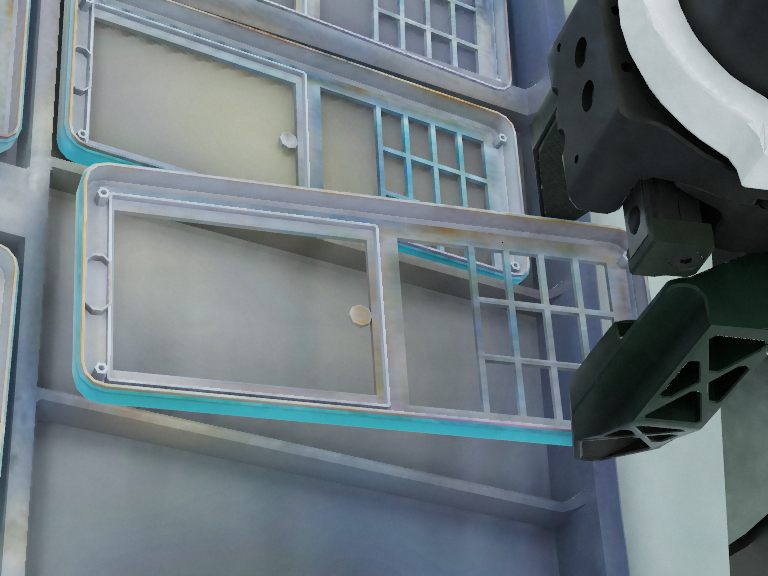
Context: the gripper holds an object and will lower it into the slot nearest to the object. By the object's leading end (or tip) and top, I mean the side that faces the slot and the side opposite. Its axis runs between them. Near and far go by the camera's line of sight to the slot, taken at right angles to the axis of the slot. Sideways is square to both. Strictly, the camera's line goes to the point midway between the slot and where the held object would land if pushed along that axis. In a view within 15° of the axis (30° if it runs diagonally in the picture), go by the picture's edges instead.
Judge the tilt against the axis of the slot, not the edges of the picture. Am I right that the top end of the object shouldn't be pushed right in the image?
No
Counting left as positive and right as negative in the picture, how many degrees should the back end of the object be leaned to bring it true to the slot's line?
-8°
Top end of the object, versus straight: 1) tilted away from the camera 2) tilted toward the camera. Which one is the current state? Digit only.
2
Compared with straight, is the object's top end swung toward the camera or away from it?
The top end is swung toward the camera.
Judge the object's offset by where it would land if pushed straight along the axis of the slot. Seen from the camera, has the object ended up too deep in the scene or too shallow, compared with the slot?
Too shallow
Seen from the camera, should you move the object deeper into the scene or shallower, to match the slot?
Deeper
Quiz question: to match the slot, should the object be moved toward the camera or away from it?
Away from it
